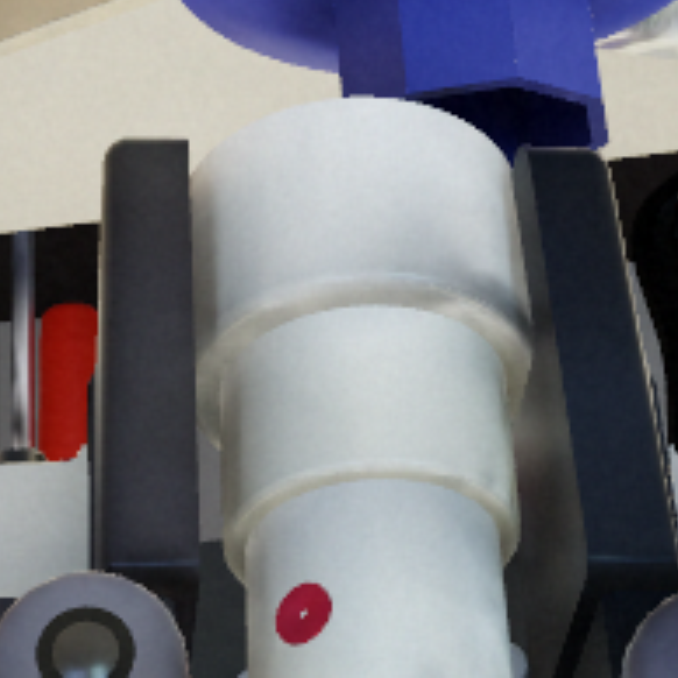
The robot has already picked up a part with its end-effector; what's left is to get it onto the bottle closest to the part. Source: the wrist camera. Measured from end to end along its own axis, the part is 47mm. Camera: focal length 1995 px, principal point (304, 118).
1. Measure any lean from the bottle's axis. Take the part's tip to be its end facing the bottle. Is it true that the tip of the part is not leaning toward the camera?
Yes

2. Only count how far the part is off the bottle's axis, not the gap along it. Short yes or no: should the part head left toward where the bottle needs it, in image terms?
No

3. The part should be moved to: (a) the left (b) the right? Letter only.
b

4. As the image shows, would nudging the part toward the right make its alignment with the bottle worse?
No
